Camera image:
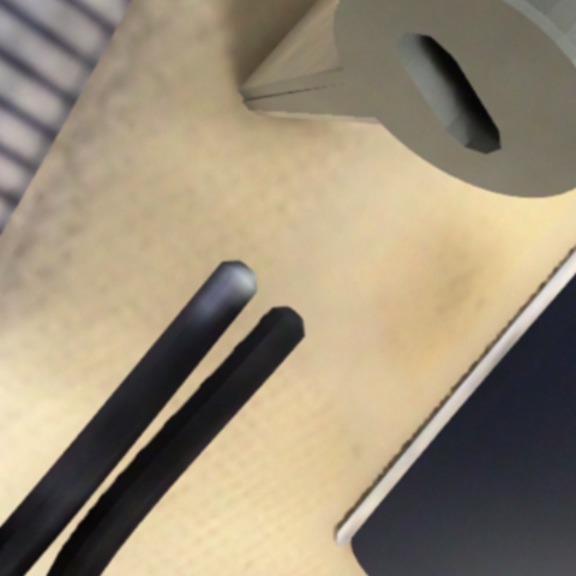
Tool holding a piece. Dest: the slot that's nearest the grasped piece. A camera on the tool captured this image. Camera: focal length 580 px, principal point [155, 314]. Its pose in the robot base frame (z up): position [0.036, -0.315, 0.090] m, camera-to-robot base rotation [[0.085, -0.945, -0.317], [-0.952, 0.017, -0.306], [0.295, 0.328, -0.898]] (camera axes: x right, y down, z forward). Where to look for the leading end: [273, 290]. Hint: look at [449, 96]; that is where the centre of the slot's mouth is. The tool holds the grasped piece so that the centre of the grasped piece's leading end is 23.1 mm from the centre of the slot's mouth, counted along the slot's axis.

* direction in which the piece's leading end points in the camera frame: [0.66, -0.75, 0.02]
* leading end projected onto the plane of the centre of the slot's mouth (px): [441, 107]
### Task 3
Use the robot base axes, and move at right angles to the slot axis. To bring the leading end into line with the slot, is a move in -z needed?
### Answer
no
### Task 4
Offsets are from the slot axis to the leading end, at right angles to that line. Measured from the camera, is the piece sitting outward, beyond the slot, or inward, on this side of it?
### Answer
Outward
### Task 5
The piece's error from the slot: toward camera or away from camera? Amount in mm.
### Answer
Away from camera, 2.3 mm.
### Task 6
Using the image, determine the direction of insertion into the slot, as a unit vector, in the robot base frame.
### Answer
[0.77, -0.64, 0.00]
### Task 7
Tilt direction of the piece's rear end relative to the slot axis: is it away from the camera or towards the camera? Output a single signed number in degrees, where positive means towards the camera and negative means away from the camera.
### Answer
+4
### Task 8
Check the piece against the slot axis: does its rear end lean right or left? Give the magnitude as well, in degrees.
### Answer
1 deg right
